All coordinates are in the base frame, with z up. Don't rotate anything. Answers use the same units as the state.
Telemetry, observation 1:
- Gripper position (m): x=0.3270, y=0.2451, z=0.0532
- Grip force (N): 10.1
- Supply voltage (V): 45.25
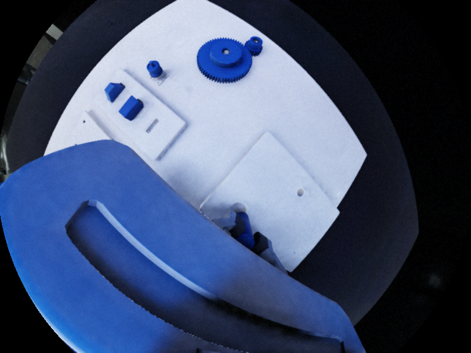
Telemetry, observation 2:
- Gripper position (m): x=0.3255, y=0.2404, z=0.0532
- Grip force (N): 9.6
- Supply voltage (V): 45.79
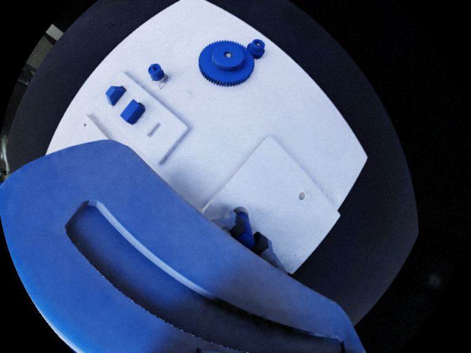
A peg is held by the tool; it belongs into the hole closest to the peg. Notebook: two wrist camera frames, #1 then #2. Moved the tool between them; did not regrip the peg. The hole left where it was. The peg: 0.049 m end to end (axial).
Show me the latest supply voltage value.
45.79 V
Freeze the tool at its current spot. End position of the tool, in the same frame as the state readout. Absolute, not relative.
x=0.3255, y=0.2404, z=0.0532
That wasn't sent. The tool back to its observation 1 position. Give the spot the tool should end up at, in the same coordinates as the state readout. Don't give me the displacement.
x=0.3270, y=0.2451, z=0.0532
